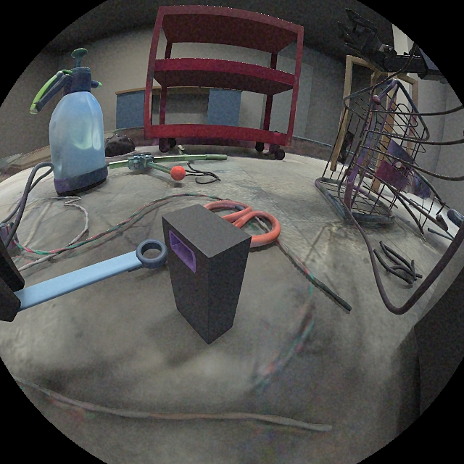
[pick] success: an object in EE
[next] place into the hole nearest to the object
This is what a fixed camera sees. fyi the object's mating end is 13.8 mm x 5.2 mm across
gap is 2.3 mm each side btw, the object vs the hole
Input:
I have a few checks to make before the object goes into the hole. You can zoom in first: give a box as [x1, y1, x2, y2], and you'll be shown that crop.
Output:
[30, 170, 230, 370]
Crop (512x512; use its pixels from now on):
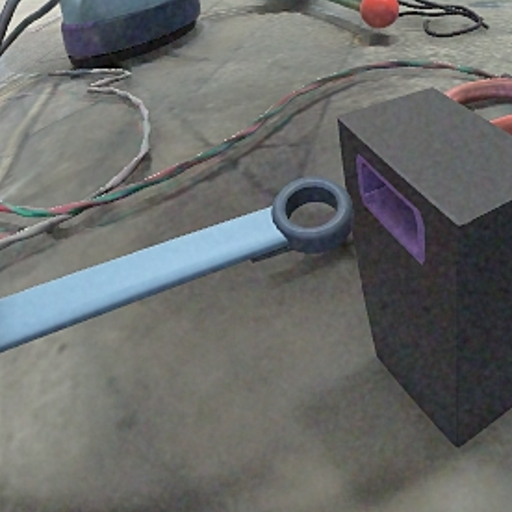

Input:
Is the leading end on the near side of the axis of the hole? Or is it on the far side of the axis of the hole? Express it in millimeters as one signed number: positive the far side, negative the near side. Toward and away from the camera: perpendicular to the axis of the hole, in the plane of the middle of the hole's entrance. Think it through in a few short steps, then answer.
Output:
Leading end at (350, 201), hole at (387, 207)
Gap along the axis ≈ 5.8 mm
Pushed straight in, it lands at (378, 189)
Its miss has a component of 1.8 px to the far side
Scale that way ≈ 2.08 px/mm
Offset = 1.8 / 2.08 = 0.9 mm
Final answer: 0.9

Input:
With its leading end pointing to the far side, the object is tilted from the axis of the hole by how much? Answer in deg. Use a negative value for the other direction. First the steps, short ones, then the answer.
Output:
Leading end at (350, 201)
50 mm back along its center line: (82, 295)
If it were straight, that would be at (81, 316)
The difference has a component of 7.6 px to the far side
At about 1.72 px/mm, that's 7.6 / 1.72 = 4.4 mm
Its rear end leans asin(4.4 / 50) = 5° that way, so its leading end points to the near side
Final answer: -5

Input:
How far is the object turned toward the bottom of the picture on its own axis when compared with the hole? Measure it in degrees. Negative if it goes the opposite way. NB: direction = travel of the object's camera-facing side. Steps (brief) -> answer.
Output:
Across its leading end, its midline runs from (341, 185) to (359, 218)
Matched to the hole, that would run from (341, 188) to (359, 215)
So it's rolled about 11° toward the bottom of the picture
Final answer: 11

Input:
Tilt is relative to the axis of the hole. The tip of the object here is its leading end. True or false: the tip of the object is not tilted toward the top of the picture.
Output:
True

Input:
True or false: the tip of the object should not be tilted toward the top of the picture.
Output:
False

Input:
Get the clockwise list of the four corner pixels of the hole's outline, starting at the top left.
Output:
(360, 159), (416, 213), (418, 257), (365, 202)

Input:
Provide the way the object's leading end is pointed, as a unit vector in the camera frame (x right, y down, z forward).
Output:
[0.78, -0.28, 0.56]
